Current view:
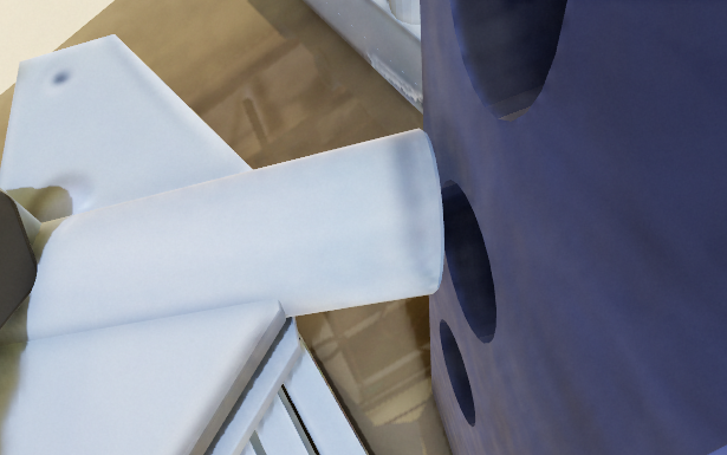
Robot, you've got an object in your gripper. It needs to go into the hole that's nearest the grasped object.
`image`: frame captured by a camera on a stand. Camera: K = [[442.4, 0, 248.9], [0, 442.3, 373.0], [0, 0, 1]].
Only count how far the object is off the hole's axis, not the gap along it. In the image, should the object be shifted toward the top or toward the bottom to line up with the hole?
Toward the bottom
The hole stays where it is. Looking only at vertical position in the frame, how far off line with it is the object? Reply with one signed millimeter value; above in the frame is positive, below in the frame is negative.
+8.5 mm
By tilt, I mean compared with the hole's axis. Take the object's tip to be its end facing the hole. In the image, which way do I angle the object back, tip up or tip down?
Tip up
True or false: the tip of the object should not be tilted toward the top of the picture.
False
